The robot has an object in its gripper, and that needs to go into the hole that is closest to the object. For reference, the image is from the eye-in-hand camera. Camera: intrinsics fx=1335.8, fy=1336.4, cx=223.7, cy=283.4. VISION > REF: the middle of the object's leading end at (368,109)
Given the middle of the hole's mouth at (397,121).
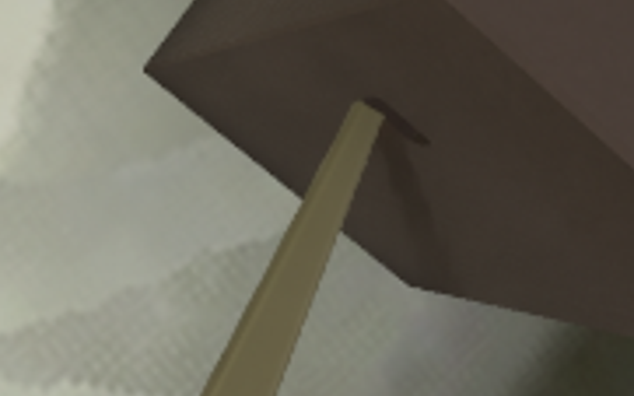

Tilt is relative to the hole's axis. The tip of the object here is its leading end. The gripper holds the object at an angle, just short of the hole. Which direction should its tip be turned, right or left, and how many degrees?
Right, 11 degrees
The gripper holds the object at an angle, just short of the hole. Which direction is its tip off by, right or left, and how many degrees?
Left, 11 degrees
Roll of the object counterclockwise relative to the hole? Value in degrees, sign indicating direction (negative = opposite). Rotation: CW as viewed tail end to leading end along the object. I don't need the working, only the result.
5
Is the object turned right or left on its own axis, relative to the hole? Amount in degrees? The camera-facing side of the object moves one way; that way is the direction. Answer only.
left, 5 deg
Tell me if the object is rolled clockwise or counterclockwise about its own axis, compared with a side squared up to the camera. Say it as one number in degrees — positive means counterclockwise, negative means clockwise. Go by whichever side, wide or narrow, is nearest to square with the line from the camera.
-15
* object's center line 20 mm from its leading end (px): (265,338)
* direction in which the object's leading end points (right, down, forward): [0.41, -0.90, 0.11]
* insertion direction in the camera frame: [0.58, -0.81, 0.09]
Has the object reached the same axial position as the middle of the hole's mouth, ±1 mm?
yes
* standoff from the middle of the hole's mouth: 0.9 mm
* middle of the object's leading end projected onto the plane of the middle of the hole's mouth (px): (375,99)
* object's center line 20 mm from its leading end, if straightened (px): (221,312)
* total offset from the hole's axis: 2.8 mm
